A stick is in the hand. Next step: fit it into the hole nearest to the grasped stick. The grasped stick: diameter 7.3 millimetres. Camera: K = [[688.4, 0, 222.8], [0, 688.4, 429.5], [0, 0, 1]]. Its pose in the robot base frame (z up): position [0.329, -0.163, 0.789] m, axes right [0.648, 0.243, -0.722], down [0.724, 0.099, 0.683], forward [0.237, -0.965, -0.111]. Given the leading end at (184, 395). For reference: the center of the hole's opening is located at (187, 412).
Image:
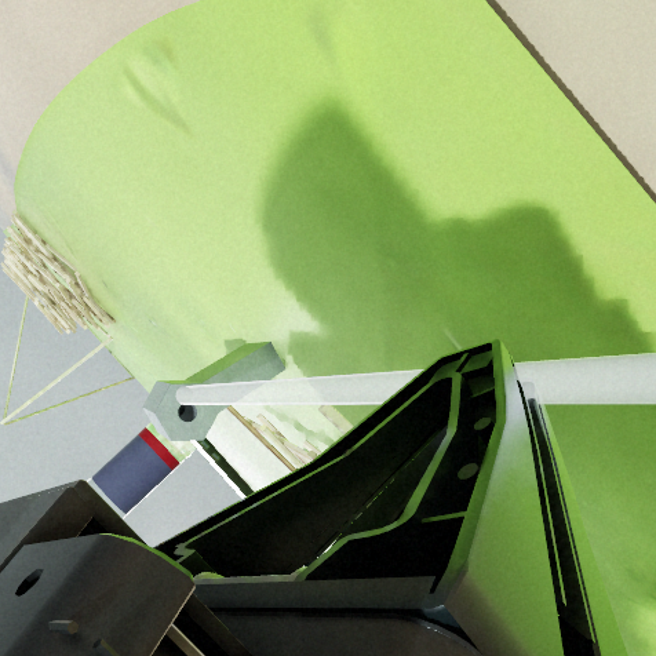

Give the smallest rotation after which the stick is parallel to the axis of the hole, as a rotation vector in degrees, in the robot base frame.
[10, 0, 4]
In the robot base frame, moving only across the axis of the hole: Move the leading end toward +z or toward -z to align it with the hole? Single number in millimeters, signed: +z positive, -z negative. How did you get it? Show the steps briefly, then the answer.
Move to the right ≈ 2.0 mm, along [0.67, 0.00, -0.74]
Move toward the bottom of the picture ≈ 7.1 mm, along [0.74, 0.00, 0.67]
z: 2.0 × -0.74 + 7.1 × 0.67 = 3.3 mm
Answer: 3.3
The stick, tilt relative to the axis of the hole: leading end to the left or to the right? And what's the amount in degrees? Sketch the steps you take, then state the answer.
Leading end at (184, 395)
50 mm back along its center line: (238, 393)
If it were straight, that would be at (213, 403)
The difference has a component of 25.7 px to the right
At about 2.95 px/mm, that's 25.7 / 2.95 = 8.7 mm
Its back end leans asin(8.7 / 50) = 10° that way, so its leading end points to the left
Answer: left, 10°
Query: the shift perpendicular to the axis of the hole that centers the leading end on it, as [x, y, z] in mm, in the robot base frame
[6.6, 0.0, 3.2]
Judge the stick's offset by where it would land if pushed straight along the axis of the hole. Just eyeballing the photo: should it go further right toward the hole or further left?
It should go further right.
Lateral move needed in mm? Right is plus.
2.0 mm
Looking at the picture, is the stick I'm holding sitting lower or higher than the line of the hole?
higher
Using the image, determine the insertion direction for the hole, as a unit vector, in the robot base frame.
[0.00, -1.00, 0.00]
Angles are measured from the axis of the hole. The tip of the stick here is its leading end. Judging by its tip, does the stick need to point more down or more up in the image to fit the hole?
up
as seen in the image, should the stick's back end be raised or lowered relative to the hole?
it should be lowered.
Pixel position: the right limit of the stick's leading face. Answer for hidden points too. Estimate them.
(193, 395)
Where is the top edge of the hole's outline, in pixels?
(187, 402)
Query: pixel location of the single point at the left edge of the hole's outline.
(177, 412)
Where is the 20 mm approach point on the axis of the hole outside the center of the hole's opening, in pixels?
(197, 416)
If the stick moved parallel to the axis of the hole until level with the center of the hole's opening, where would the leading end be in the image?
(182, 394)
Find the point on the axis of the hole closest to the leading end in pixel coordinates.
(189, 413)
